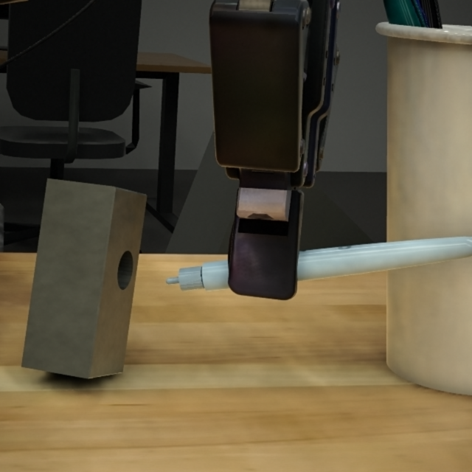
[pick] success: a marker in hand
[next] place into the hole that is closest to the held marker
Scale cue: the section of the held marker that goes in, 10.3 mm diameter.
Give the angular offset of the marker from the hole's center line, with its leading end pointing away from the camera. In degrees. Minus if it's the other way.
-4

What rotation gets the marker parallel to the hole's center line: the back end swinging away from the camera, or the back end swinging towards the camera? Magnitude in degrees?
Towards, 4°
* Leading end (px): [165, 281]
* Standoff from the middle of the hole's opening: 16.1 mm
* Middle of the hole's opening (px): [125, 270]
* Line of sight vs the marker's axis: 74°
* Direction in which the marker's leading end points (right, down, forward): [-0.97, 0.12, 0.20]
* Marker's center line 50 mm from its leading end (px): [302, 266]
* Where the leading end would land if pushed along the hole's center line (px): [124, 275]
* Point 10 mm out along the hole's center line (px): [150, 273]

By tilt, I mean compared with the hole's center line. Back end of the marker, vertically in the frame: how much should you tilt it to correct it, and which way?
14°, down

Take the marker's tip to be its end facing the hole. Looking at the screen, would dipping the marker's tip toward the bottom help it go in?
No
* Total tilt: 15°
